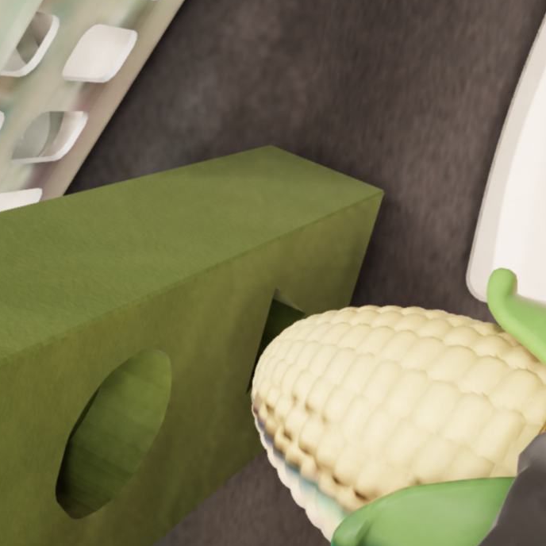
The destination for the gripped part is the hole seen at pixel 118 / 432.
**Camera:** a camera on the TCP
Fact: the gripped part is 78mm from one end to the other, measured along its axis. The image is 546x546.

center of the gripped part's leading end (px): (264, 358)
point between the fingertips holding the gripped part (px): (510, 531)
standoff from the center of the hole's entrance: 22.0 mm
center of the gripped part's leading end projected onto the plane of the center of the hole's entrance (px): (138, 299)
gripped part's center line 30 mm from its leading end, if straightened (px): (455, 448)
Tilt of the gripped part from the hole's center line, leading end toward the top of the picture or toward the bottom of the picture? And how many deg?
up, 3.0 degrees
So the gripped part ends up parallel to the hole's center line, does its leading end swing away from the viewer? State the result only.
no
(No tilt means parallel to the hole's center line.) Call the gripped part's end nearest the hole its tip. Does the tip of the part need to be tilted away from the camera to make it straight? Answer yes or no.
no
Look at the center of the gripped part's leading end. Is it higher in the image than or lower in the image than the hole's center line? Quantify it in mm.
higher, 19.7 mm
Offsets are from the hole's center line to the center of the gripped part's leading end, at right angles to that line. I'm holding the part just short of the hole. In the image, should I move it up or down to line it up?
down
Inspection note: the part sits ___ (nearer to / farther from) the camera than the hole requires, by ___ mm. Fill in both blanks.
Nearer to, 16.2 mm
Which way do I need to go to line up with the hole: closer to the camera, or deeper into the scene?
Deeper into the scene.
